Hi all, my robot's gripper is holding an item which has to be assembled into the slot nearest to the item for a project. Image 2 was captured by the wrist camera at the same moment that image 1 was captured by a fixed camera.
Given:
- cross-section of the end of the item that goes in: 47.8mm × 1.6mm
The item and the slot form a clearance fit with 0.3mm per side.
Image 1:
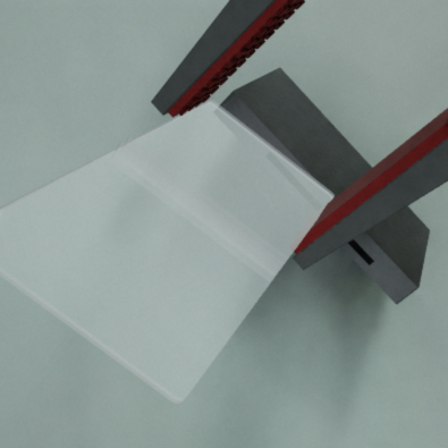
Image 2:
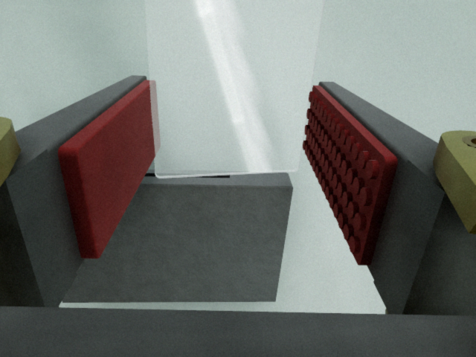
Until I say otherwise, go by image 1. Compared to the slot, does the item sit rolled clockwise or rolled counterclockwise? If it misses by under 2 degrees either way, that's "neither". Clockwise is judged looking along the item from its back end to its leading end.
counterclockwise
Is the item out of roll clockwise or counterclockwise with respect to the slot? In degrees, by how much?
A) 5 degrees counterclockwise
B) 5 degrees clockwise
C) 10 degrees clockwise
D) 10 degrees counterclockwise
D
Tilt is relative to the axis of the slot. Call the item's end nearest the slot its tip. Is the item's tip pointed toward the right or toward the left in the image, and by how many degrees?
Toward the right, 3°
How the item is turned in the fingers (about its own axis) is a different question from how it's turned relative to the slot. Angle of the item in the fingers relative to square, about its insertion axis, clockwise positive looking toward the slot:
-13°
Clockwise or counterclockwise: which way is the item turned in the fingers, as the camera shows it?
counterclockwise
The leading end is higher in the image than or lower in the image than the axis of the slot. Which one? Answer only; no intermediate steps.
higher
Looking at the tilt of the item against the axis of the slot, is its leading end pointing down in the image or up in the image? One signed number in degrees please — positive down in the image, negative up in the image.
-2
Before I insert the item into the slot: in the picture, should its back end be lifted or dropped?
Lifted
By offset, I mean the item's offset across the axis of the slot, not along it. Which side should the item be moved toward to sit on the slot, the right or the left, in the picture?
right
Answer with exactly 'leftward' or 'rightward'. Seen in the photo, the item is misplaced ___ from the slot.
leftward
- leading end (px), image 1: (272, 149)
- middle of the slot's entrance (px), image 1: (320, 209)
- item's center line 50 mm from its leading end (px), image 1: (208, 202)
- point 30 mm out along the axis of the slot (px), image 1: (298, 242)
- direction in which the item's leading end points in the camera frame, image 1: [0.24, -0.42, 0.88]
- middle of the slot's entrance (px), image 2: (158, 174)
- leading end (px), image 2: (230, 173)
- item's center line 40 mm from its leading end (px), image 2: (236, 43)
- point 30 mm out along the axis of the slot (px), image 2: (150, 85)
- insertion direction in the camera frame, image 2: [-0.05, 0.86, 0.50]
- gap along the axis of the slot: 0.0029 m
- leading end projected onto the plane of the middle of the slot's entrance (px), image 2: (229, 181)
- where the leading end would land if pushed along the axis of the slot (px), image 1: (275, 146)
